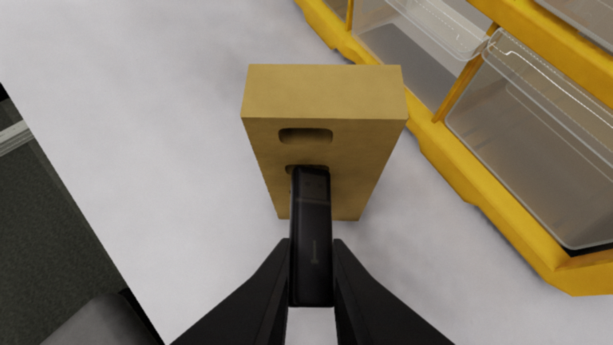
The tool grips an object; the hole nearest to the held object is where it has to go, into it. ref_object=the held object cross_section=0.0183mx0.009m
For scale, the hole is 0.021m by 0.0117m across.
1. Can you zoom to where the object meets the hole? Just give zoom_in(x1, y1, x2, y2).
zoom_in(190, 100, 390, 300)
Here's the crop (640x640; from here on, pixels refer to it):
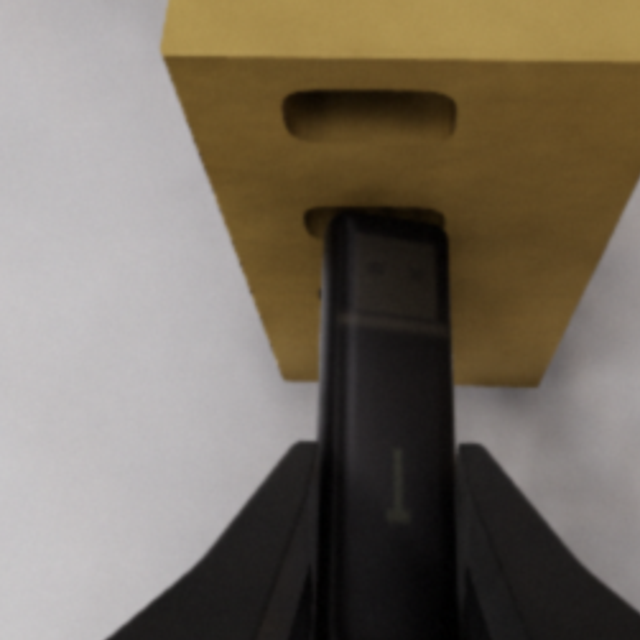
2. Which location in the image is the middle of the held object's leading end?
(385, 227)
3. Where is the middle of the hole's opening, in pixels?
(374, 224)
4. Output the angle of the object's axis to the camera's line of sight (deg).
63°
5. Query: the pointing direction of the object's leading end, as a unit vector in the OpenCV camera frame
[0.01, -0.89, 0.46]
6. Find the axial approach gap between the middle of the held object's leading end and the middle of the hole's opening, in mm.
0 mm
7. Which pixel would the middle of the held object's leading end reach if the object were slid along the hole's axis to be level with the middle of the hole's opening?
(386, 224)
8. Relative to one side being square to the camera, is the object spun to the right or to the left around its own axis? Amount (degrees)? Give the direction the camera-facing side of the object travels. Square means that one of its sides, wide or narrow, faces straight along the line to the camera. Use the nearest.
right, 20°
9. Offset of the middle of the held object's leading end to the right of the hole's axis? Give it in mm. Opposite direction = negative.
2
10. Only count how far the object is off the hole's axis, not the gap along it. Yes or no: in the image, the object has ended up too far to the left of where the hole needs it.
No
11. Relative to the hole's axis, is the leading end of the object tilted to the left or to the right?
left
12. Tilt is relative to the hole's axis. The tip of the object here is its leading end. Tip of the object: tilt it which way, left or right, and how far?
2° to the right
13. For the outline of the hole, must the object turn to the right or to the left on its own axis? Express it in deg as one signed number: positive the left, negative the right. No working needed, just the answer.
21
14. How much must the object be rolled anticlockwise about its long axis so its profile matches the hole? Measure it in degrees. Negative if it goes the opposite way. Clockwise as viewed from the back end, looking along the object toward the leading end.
21
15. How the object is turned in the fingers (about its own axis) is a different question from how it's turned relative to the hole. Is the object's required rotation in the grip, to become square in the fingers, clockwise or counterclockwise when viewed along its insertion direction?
Counterclockwise
